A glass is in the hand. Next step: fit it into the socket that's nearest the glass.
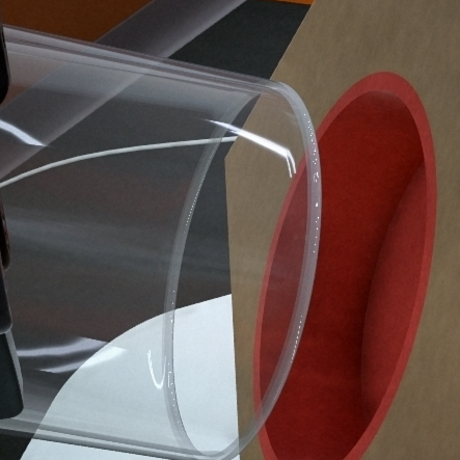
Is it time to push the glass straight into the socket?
No. Tilt the glass's back end 2 degrees away from the viewer, pivoting on its leading end. Move the glass 2.2 mm toward the top of the picture and 8.4 mm toward the viewer. Then guide it straight in.

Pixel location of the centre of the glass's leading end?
(240, 271)

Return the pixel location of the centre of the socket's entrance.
(335, 281)

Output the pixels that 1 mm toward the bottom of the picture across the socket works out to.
4.8

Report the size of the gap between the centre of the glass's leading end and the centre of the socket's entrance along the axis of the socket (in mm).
18.1 mm

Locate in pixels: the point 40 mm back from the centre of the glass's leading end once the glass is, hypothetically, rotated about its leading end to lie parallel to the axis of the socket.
(54, 231)

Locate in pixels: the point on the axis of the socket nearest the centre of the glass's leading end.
(255, 263)

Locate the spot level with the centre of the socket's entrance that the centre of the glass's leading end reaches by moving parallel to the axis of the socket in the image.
(318, 288)
